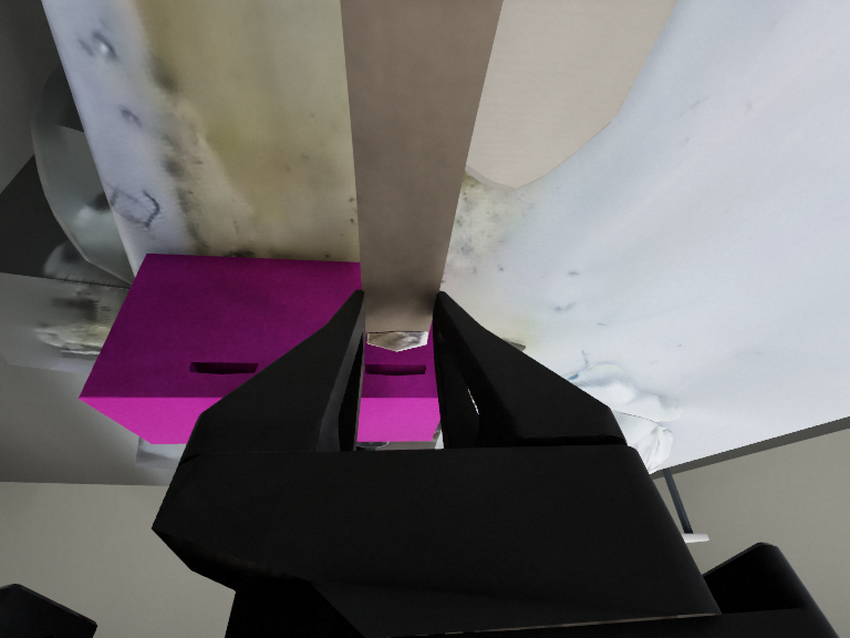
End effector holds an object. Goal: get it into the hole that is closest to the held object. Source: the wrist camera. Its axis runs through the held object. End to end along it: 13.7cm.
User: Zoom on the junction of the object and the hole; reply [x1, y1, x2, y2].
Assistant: [250, 160, 530, 440]
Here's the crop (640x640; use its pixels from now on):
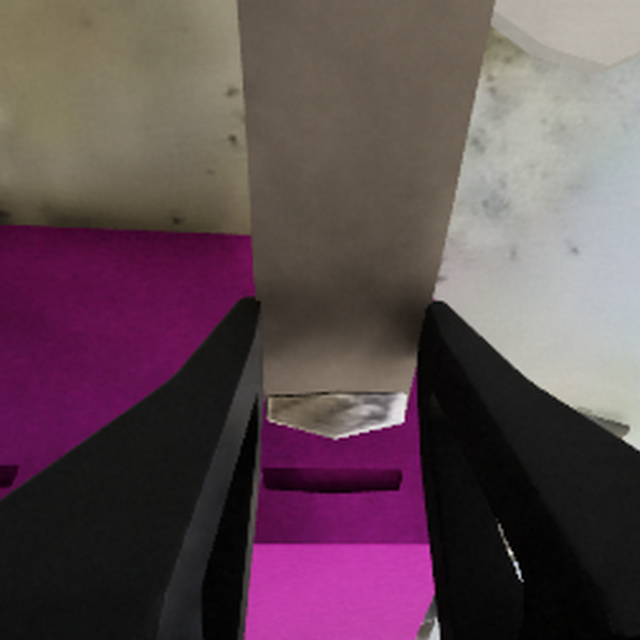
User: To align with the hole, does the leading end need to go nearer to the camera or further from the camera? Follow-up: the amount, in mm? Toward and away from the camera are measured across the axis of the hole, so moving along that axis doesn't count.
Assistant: nearer, 3 mm
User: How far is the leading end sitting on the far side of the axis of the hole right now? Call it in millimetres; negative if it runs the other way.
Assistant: +3
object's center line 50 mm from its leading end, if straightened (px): [354, 256]
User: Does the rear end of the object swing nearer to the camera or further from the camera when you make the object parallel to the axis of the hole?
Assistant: further
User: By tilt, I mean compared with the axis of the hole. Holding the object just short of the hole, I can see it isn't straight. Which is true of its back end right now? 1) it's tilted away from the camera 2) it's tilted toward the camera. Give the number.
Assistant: 2
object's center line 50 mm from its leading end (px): [346, 271]
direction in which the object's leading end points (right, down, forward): [-0.09, 0.51, 0.86]
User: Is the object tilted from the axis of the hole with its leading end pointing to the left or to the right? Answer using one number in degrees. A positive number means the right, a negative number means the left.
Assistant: +1
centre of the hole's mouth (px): [332, 481]
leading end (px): [335, 434]
